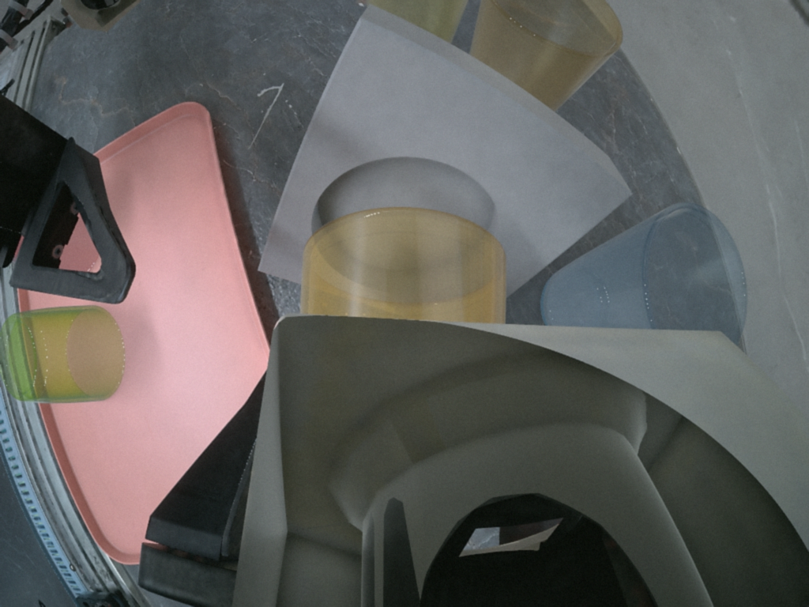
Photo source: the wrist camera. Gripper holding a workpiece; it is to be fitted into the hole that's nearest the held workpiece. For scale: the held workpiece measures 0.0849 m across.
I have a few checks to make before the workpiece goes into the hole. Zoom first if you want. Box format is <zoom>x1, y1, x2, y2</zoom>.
<zoom>270, 0, 620, 350</zoom>
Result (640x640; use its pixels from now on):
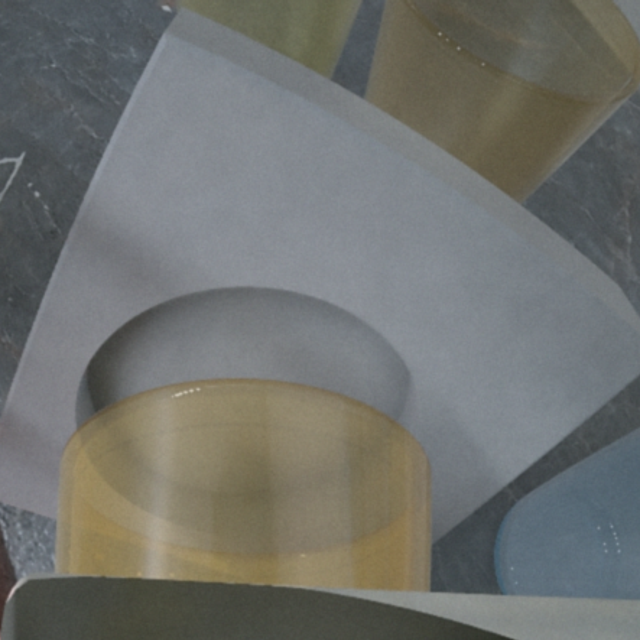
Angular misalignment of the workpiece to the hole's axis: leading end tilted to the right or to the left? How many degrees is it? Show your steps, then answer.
Leading end at [245, 486]
20 mm back along its center line: [242, 567]
If it were straight, that would be at [243, 557]
The difference has a component of 0.7 px to the left
At about 4.64 px/mm, that's 0.7 / 4.64 = 0.2 mm
Its rear end leans asin(0.2 / 20) = 1° that way, so its leading end points to the right
=> 1° right
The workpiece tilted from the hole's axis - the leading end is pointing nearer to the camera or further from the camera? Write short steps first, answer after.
Leading end at [245, 486]
20 mm back along its center line: [242, 567]
If it were straight, that would be at [243, 557]
The difference has a component of 11.5 px further from the camera
At about 2.61 px/mm, that's 11.5 / 2.61 = 4.4 mm
Its rear end leans asin(4.4 / 20) = 13° that way, so its leading end points nearer to the camera
=> nearer
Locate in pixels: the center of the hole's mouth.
[247, 433]
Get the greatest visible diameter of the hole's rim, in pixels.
344
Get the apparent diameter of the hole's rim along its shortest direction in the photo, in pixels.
249
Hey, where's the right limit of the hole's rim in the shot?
[416, 439]
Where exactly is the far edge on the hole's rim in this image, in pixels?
[245, 536]
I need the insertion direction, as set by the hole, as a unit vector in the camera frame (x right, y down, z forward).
[0.02, -0.82, 0.57]
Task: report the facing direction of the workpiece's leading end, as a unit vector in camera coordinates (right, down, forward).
[0.03, -0.93, 0.38]
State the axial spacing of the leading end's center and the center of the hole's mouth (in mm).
17.8
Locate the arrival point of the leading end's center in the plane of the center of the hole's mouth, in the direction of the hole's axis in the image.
[246, 432]
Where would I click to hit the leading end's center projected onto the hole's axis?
[246, 487]
